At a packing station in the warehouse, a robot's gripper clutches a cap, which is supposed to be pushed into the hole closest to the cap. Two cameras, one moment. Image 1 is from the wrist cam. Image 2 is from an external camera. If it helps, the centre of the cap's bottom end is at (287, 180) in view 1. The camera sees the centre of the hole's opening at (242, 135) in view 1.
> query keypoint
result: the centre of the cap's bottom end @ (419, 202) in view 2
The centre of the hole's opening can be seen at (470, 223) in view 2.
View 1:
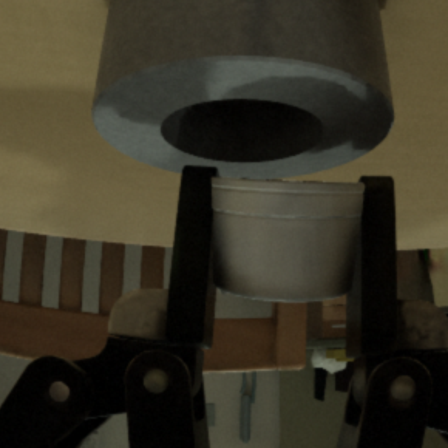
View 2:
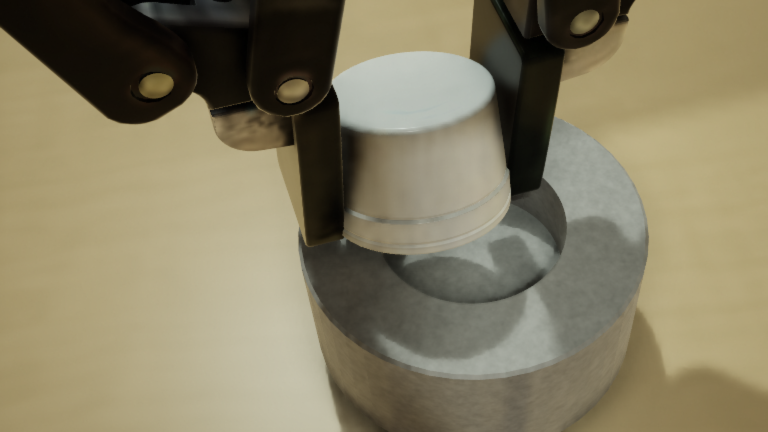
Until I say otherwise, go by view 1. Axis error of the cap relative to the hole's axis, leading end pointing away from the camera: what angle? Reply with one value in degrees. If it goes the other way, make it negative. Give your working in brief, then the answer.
If it were straight, the cap would be seen about 72° from end-on
It's seen about 90° from end-on
Its back end leans 90 - 72 = 18° away from the camera, so its leading end points towards the camera
Answer: -18
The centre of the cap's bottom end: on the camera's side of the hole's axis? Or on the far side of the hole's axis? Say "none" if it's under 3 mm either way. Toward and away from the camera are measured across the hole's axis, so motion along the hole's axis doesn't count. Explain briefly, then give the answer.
View 1: leading end at (287, 180), hole at (242, 135)
View 2: leading end at (419, 202), hole at (470, 223)
Let g be the gap along the axis, d the offset away from view 1's camera, and s the offset to the right in view 1
s ≈ 9.6 mm
In view 1 it looks 9.6 mm out along the axis: 0.92 g + 0.38 d - 0.02 s = 9.6
In view 2 it looks 4.0 mm out along the axis: 0.61 g + 0.75 d - 0.27 s = 4.0
Solving: g = 10.6 mm, d = 0.2 mm
Answer: none
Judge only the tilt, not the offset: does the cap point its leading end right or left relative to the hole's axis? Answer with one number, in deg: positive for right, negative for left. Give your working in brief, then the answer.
Leading end at (287, 180)
20 mm back along its center line: (283, 272)
If it were straight, that would be at (289, 273)
The difference has a component of 5.8 px left
At about 4.88 px/mm, that's 5.8 / 4.88 = 1.2 mm
Its back end leans asin(1.2 / 20) = 3° that way, so its leading end points right
Answer: 3
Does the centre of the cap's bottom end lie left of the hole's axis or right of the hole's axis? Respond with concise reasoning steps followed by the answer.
Leading end at (287, 180), hole at (242, 135)
Gap along the axis ≈ 10.4 mm
Pushed straight in, it lands at (286, 135)
Its miss has a component of 44.0 px right
Scale that way ≈ 4.57 px/mm
Offset = 44.0 / 4.57 = 9.6 mm
Answer: right
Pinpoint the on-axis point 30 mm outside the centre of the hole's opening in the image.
(241, 271)
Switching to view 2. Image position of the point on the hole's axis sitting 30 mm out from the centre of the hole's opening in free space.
(469, 114)
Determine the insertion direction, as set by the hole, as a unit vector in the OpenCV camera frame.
[0.07, 0.61, 0.79]
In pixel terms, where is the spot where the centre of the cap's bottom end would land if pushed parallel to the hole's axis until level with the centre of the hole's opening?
(422, 236)
